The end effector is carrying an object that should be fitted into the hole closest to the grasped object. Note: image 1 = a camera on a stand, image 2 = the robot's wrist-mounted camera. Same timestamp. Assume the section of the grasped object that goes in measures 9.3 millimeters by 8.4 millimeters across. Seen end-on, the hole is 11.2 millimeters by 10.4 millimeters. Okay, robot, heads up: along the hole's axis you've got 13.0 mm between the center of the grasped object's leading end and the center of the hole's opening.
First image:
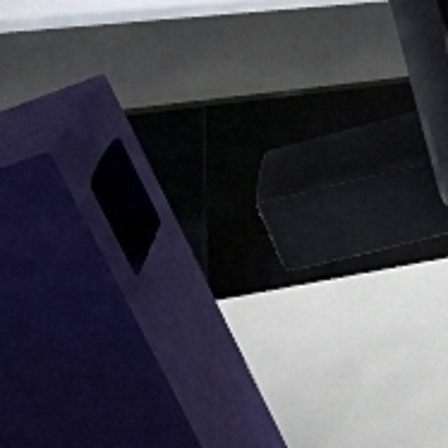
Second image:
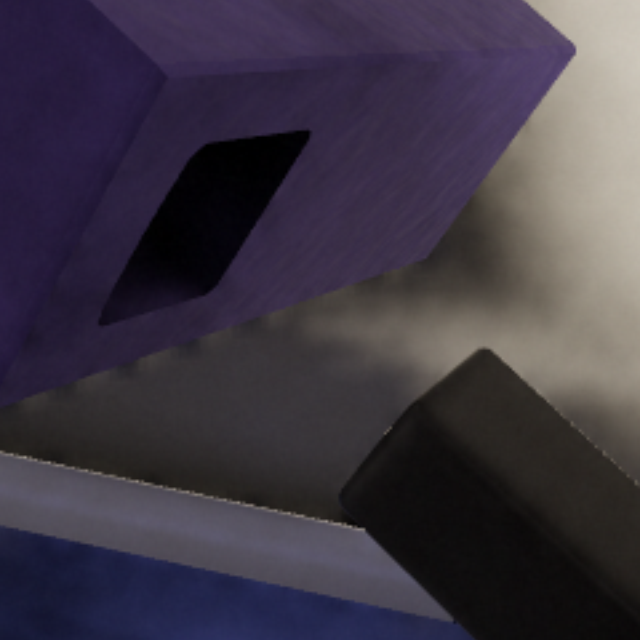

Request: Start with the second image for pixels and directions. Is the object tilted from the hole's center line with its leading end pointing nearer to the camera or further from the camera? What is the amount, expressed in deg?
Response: 5° nearer

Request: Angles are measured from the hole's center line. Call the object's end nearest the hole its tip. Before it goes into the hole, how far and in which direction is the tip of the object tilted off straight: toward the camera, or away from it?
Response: 5° toward the camera

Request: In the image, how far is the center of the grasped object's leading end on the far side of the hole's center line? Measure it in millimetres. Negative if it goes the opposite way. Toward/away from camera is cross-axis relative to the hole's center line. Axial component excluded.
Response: 5.4

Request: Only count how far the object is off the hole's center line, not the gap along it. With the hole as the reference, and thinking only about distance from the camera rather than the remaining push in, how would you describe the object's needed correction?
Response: Closer to the camera

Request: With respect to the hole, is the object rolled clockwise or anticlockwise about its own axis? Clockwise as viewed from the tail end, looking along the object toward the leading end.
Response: Anticlockwise
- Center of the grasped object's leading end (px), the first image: (273, 211)
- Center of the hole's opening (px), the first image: (126, 202)
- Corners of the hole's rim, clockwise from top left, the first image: (117, 131), (161, 221), (137, 279), (86, 180)
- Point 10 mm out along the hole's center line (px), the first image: (226, 166)
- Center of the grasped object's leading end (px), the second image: (407, 420)
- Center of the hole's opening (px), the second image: (204, 227)
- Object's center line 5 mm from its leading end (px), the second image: (477, 487)
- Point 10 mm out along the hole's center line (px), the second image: (348, 365)
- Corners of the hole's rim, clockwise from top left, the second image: (194, 144), (316, 128), (212, 293), (87, 331)
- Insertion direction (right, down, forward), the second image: [-0.71, -0.69, 0.15]
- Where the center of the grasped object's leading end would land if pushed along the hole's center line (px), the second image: (232, 253)
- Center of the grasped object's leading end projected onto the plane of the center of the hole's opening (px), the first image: (141, 258)

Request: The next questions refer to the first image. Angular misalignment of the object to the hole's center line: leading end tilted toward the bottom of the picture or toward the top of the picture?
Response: Up

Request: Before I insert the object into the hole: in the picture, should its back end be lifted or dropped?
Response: Lifted
